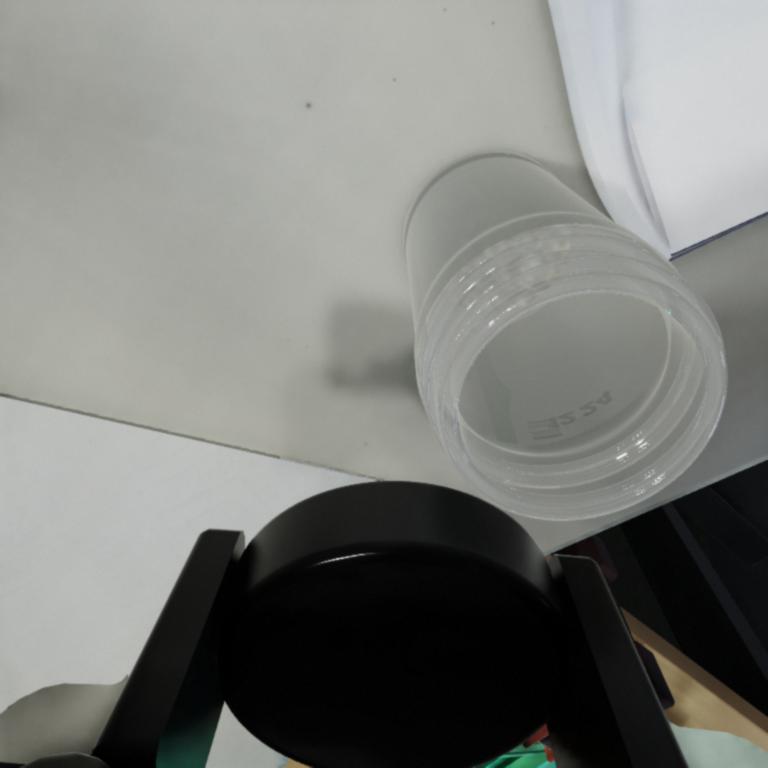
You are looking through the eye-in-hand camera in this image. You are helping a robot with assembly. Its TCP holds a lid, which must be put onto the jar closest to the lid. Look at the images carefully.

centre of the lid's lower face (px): (392, 607)
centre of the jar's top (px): (582, 412)
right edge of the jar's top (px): (731, 381)
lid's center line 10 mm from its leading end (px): (393, 663)
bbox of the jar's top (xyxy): [439, 274, 730, 523]
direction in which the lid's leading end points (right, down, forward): [0.00, -0.49, 0.87]
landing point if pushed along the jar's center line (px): (391, 558)

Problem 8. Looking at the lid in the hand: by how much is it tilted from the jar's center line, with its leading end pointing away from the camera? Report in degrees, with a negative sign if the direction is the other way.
-1

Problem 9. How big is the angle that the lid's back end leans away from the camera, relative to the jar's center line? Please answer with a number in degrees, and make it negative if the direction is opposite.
1

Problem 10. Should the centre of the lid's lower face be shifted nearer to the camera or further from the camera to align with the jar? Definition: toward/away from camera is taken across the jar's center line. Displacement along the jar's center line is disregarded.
nearer

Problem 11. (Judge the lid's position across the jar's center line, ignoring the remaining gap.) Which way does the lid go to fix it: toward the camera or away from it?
Toward the camera, 21.4 mm.

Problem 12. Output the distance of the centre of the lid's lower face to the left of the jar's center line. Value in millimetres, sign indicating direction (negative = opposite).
34.4

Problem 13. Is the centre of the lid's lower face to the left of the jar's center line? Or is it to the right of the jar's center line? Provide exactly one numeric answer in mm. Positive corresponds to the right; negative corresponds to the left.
-34.4
